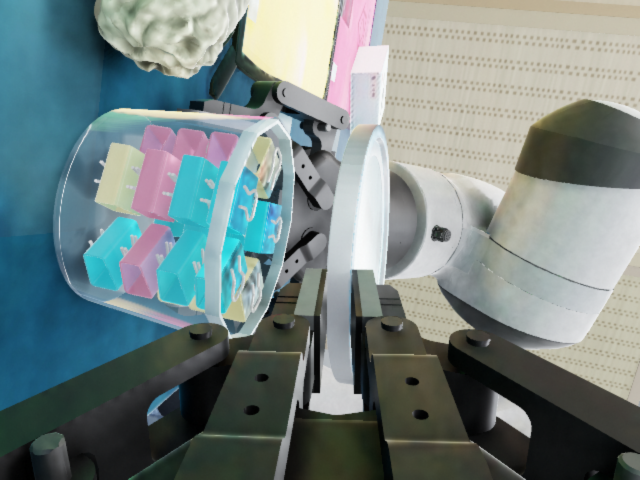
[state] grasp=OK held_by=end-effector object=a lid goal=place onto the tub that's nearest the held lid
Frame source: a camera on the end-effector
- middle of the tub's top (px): (264, 234)
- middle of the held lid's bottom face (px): (354, 253)
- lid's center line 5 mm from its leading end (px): (366, 254)
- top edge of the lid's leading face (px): (365, 128)
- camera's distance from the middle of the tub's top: 21.7 cm
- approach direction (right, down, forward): [-0.97, -0.18, 0.17]
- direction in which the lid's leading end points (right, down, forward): [-0.97, -0.07, 0.23]
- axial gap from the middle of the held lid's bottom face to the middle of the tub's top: 40 mm
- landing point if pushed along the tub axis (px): (262, 235)
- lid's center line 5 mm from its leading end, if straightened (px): (366, 255)
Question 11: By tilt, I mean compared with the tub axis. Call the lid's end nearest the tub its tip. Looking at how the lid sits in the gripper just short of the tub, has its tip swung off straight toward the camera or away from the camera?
Its tip has swung 4° away from the camera.
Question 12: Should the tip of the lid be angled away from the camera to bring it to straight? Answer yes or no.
no
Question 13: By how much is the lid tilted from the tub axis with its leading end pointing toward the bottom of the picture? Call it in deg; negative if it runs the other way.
6
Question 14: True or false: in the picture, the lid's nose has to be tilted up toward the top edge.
True
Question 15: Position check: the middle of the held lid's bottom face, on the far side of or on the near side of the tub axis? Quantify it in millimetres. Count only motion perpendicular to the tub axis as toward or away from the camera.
near side, 1 mm
